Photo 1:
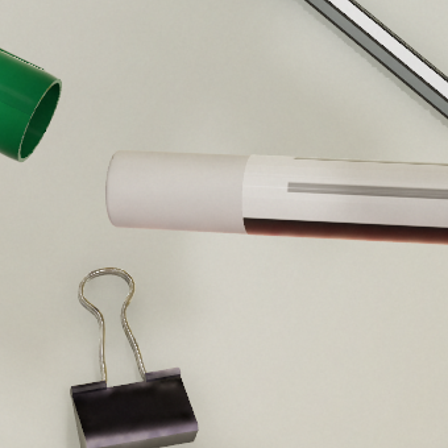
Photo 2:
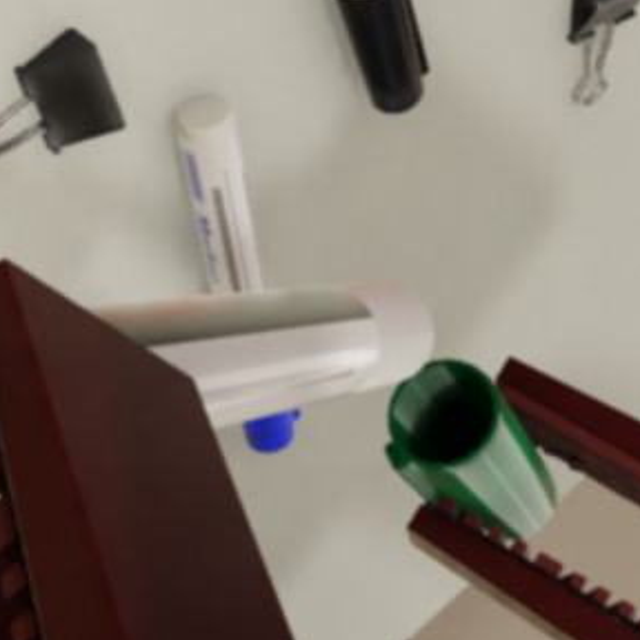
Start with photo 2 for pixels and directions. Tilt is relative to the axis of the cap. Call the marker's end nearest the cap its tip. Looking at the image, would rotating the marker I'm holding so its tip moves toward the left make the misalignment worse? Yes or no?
No
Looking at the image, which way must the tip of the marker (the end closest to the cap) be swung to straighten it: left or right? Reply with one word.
left
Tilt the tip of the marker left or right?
Left
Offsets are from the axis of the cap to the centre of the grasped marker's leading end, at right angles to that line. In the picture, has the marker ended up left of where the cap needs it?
Yes
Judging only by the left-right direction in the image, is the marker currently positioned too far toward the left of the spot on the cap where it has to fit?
Yes
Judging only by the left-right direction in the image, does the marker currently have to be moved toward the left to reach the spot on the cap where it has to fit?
No
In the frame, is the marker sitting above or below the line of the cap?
Above
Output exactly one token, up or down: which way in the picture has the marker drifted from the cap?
up
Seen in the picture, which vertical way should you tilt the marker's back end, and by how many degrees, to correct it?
Up, 23°
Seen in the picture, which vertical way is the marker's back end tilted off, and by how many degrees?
Down, 23°
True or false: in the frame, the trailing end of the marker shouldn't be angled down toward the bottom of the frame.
True
